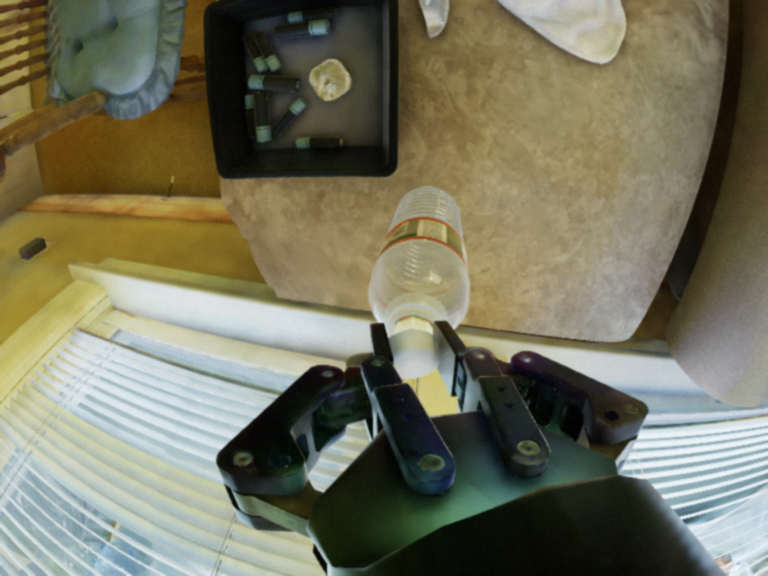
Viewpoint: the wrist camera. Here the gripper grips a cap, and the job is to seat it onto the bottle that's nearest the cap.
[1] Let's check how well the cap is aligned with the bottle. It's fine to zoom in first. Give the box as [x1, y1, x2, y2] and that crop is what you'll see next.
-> [370, 290, 470, 390]
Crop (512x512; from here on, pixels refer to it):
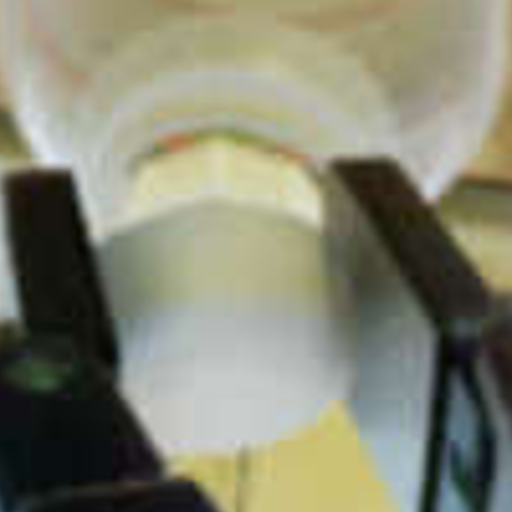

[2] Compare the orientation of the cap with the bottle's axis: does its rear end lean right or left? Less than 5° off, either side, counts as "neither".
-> right

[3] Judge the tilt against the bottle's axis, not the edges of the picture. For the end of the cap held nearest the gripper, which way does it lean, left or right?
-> right

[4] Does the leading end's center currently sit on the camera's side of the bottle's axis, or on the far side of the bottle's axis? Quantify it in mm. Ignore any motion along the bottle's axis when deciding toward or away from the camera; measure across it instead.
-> camera's side, 3.3 mm

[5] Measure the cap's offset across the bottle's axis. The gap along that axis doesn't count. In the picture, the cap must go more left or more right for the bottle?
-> More right

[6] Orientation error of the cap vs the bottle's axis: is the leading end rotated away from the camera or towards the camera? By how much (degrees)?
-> towards, 11°

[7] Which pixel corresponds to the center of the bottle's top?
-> (219, 272)

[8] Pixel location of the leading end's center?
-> (202, 294)

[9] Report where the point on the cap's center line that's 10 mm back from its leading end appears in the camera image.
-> (217, 379)

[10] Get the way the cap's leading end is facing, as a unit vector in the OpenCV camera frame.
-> [-0.09, -0.69, 0.72]

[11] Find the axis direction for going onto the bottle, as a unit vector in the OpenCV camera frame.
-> [0.15, -0.53, 0.83]

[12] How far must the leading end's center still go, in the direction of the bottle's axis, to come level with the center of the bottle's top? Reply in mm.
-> 7.3 mm

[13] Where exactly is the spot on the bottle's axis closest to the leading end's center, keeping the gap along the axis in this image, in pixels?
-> (213, 320)

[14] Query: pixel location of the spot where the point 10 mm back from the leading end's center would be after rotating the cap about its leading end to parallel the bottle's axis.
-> (192, 365)

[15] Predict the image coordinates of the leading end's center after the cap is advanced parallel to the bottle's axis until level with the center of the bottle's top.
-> (209, 245)
